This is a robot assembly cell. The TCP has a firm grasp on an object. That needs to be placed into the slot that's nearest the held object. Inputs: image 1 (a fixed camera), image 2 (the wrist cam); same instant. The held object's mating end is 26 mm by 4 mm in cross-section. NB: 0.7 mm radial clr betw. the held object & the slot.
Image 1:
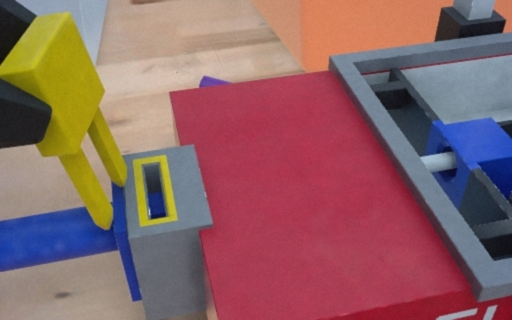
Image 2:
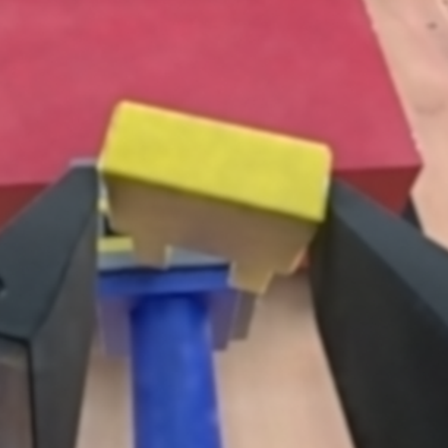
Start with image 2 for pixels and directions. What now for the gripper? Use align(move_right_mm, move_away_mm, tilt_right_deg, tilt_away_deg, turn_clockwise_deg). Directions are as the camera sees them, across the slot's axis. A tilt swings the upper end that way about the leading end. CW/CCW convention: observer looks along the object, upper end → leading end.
align(-7.8, 11.6, 0, 11, -17)
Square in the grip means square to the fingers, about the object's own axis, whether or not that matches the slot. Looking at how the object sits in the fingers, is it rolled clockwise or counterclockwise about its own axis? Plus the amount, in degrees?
13.3° clockwise
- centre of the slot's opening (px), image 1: [153, 188]
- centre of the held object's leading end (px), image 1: [116, 202]
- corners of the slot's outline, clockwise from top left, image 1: [140, 163], [159, 160], [168, 215], [147, 219]
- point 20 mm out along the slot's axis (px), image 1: [146, 142]
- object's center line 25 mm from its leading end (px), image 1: [87, 144]
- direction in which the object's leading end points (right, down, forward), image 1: [0.20, 0.74, 0.64]
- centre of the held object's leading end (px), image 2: [198, 272]
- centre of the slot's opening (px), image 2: [165, 221]
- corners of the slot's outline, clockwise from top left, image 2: [99, 210], [228, 204], [232, 232], [99, 238]
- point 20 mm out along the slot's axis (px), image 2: [166, 171]
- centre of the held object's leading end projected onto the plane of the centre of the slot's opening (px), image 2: [198, 276]
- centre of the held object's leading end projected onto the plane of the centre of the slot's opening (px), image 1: [117, 206]
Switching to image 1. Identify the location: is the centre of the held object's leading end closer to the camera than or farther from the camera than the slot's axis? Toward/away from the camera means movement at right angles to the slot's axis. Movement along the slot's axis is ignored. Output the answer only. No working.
closer
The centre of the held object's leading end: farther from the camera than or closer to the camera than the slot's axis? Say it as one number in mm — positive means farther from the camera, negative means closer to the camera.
-5.2
